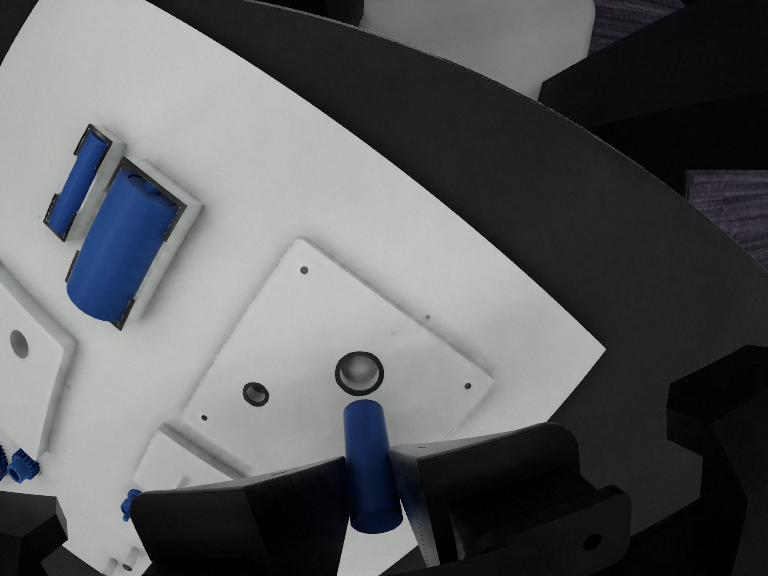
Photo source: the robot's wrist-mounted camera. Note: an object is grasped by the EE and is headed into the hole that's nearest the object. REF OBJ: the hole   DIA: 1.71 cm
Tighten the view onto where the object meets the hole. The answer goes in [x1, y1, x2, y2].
[190, 306, 460, 576]
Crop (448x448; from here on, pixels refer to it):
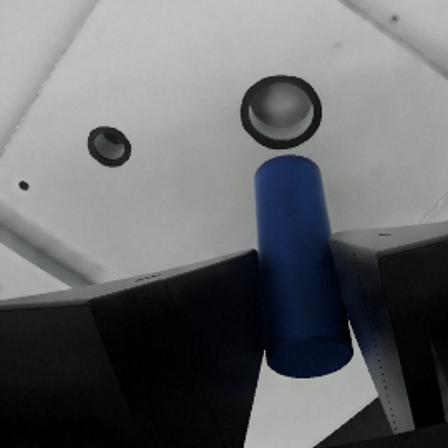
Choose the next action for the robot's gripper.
Tilt the object's tail end 3 degrees to the left and 14 degrees nearer to the camera, pivoting on its leading end. Move the object 1 mm to the left and 6 mm nearer to the camera. Then push it straight in.
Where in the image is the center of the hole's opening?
x=281, y=112
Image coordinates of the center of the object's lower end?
x=287, y=178
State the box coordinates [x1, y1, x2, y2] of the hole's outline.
[248, 82, 313, 140]
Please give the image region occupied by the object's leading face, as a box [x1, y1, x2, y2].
[253, 153, 321, 200]
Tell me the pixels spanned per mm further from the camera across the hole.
3.4
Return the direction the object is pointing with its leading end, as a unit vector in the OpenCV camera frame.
[-0.12, -0.45, 0.89]
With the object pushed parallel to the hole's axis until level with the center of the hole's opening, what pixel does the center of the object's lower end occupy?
x=286, y=132
